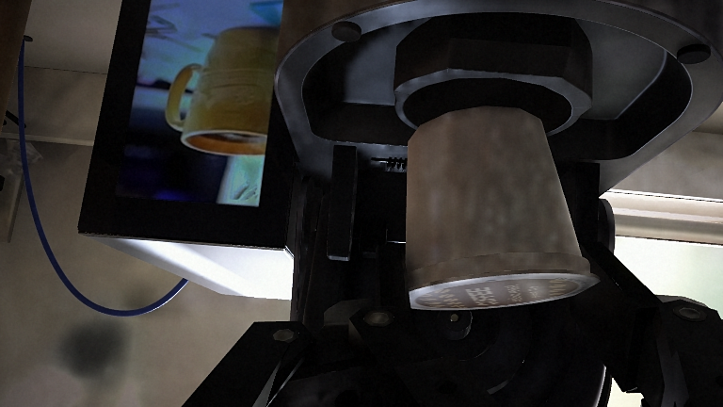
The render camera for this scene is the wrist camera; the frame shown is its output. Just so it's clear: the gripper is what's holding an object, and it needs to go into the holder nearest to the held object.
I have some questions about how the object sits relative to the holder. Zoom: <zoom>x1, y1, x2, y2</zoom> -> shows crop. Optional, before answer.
<zoom>280, 0, 650, 370</zoom>
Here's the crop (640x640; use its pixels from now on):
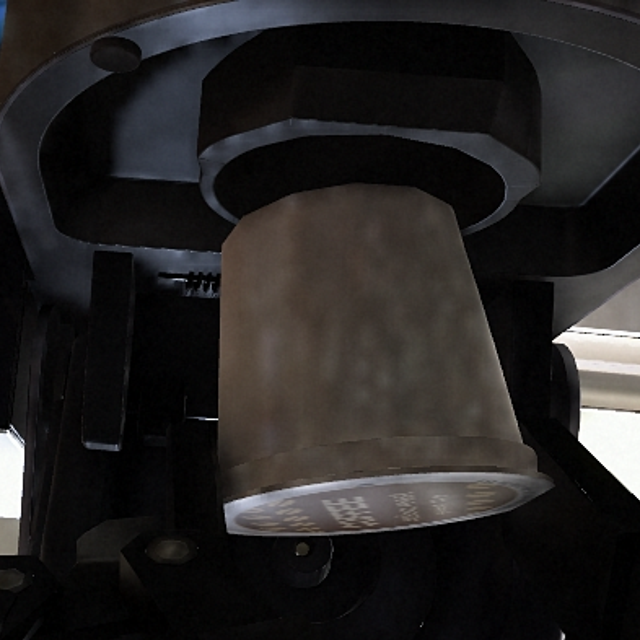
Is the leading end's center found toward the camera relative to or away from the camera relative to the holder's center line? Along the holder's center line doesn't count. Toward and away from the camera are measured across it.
Toward
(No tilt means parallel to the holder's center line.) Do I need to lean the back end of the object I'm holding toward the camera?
No.
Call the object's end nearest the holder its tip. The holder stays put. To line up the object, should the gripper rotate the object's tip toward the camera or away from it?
Rotate the tip 2° toward the camera.
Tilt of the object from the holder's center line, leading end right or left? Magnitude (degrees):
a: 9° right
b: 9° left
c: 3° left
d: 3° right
b
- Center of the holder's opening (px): [355, 193]
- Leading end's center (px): [337, 233]
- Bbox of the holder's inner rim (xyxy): [214, 130, 504, 242]
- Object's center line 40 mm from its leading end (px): [369, 480]
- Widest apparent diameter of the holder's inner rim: 290 px
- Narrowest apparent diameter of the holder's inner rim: 112 px
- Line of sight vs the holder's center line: 67°
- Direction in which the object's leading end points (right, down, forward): [-0.06, -0.95, 0.31]
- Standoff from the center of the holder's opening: 7.6 mm
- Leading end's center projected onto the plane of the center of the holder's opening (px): [338, 189]
